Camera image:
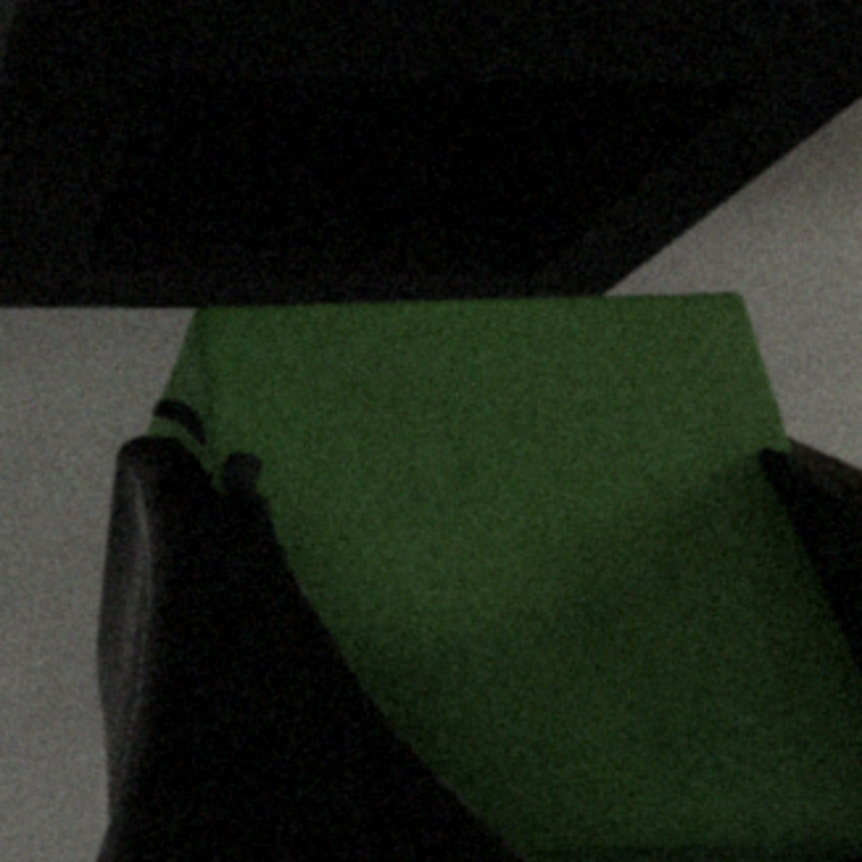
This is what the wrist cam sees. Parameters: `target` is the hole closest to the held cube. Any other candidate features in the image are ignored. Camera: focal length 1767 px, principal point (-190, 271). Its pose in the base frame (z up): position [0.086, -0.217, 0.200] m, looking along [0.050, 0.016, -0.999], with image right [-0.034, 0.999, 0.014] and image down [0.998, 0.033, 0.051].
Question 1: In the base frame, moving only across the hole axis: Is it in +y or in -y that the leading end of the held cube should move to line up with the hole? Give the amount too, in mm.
+y, 0.1 mm

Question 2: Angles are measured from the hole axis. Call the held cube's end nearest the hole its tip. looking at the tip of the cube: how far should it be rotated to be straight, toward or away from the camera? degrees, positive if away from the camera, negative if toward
-9°

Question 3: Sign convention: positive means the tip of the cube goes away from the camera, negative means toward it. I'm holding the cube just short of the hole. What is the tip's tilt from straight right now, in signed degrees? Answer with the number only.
9

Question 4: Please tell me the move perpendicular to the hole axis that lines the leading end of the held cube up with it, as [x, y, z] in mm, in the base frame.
[-0.2, 0.1, 0.5]

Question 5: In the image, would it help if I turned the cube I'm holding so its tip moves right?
Yes

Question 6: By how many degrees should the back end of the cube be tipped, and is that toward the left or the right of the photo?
6°, toward the left.

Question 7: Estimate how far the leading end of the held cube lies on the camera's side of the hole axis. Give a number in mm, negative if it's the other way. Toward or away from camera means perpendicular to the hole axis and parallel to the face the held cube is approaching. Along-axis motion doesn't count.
-0.5

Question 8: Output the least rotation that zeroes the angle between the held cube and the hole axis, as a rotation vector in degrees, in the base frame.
[1, 10, -2]

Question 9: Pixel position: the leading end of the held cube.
(392, 407)

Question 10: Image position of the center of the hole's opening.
(372, 189)

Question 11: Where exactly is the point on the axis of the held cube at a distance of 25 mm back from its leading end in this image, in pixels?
(472, 764)

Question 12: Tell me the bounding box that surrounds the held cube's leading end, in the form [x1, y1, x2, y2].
[106, 280, 750, 508]

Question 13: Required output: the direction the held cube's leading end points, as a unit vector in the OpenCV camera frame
[-0.04, -0.87, 0.49]

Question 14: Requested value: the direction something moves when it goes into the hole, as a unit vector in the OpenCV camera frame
[0.01, -0.94, 0.34]

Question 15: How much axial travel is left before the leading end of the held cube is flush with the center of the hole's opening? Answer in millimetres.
16.4 mm

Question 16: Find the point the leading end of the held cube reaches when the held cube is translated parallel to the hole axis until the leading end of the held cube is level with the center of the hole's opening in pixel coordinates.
(368, 192)
